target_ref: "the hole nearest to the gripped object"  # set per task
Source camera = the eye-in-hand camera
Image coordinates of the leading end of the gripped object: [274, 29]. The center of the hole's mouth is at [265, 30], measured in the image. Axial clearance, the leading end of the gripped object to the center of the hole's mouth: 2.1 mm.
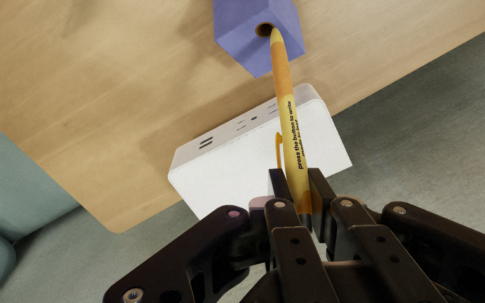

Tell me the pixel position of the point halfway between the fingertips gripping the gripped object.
[292, 184]

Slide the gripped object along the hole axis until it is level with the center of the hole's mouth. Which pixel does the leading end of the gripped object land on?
[274, 27]

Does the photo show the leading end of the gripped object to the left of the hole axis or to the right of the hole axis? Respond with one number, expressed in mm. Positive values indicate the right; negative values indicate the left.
+6.5

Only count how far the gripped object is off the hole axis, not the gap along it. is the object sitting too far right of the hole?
yes

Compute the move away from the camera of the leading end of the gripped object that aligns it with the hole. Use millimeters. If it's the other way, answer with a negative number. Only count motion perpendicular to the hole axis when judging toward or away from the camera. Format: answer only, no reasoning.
+0.5

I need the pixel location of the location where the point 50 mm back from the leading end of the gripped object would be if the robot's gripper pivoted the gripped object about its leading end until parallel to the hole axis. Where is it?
[284, 89]

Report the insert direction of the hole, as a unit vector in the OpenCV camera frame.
[-0.07, -0.89, 0.45]

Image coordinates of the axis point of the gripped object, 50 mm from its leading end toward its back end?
[283, 87]

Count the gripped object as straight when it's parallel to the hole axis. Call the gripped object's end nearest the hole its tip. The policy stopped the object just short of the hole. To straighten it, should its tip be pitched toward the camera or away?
Its tip should be pitched toward the camera.

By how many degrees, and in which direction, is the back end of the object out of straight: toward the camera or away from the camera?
2°, toward the camera

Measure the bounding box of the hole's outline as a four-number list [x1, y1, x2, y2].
[257, 23, 273, 36]
